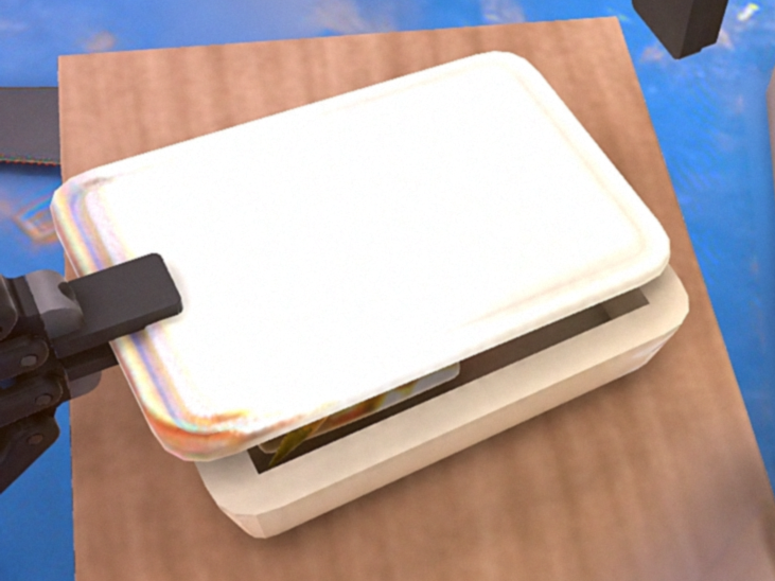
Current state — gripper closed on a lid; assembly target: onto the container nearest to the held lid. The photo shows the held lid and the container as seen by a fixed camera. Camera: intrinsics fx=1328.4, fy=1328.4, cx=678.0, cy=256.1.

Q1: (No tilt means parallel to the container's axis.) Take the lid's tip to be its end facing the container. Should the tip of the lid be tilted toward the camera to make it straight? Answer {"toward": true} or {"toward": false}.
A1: {"toward": false}
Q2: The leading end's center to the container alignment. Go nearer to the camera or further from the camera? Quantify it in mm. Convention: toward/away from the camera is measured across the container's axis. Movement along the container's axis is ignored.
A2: nearer, 13 mm
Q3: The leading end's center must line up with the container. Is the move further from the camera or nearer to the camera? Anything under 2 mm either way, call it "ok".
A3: nearer
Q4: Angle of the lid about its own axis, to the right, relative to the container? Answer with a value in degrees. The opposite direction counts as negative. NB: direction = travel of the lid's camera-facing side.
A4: 0.5
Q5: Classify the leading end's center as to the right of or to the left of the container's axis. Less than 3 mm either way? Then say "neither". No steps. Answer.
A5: left
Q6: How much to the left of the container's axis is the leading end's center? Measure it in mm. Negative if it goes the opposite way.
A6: 12
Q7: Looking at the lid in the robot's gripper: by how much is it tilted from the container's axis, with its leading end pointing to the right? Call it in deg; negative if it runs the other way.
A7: 0.5
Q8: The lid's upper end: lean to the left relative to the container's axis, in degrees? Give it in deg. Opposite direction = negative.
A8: 0.5
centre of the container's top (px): [407, 280]
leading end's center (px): [371, 232]
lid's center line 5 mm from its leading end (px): [371, 222]
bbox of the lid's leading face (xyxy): [38, 52, 686, 479]
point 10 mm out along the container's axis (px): [408, 263]
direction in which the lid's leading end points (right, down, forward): [-0.16, 0.64, 0.75]
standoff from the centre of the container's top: 9 mm
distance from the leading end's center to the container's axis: 18 mm
